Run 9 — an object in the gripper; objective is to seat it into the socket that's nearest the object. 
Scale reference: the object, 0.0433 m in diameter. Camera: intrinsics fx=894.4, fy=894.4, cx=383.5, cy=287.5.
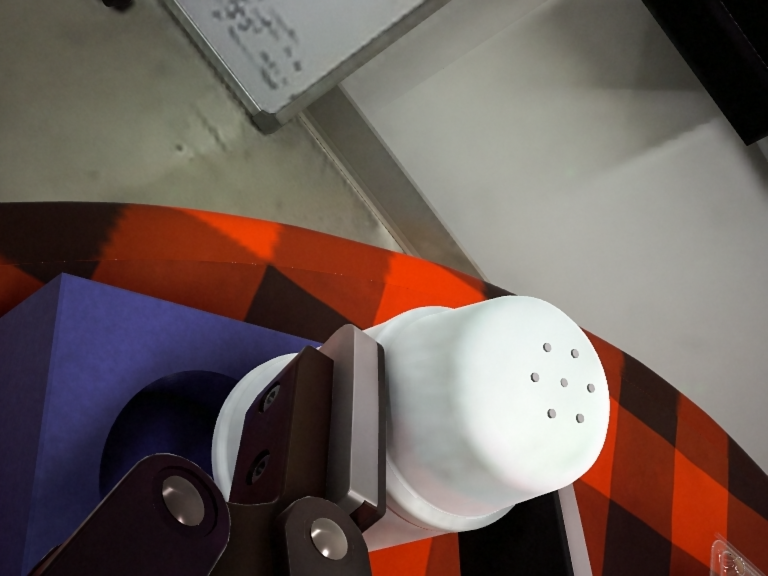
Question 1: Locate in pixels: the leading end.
(308, 458)
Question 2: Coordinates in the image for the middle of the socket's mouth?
(209, 483)
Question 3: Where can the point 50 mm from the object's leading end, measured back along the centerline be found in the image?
(462, 413)
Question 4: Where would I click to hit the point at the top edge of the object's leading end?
(281, 356)
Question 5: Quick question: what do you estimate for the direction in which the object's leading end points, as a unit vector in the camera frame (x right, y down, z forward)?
[-0.56, 0.29, 0.77]
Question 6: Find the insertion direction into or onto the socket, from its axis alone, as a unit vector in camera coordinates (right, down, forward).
[-0.67, 0.30, 0.68]
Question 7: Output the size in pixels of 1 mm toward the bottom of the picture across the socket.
5.2
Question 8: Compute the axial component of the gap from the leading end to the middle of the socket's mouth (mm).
7.5 mm
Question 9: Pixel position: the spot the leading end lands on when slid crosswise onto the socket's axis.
(231, 477)
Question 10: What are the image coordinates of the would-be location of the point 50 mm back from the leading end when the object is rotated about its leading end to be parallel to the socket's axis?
(492, 406)
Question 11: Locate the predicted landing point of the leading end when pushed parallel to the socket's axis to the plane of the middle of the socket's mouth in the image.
(286, 464)
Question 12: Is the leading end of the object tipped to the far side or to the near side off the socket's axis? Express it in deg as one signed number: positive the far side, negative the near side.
8
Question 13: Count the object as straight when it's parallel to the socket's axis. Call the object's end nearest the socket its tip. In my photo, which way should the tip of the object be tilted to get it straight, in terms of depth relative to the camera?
Toward the camera
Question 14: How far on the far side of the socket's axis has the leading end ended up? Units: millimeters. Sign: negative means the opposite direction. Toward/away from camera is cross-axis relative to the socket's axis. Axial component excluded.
19.2
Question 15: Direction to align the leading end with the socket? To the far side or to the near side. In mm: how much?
near side, 19.2 mm
